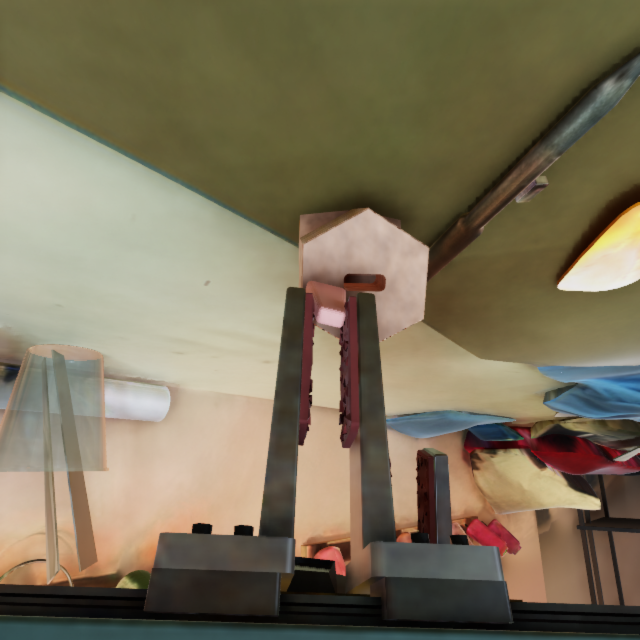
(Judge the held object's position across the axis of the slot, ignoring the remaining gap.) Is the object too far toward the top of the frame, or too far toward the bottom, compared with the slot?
Too far toward the bottom

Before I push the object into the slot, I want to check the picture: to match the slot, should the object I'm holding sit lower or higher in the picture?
higher

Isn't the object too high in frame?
No

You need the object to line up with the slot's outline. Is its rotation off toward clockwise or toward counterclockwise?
It's off toward clockwise.

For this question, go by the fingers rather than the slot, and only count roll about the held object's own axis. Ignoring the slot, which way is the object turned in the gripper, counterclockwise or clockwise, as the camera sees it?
It's turned clockwise in the gripper.

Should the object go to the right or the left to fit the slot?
It should go to the right.

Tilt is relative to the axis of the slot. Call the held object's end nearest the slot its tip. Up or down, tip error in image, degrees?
Up 4°
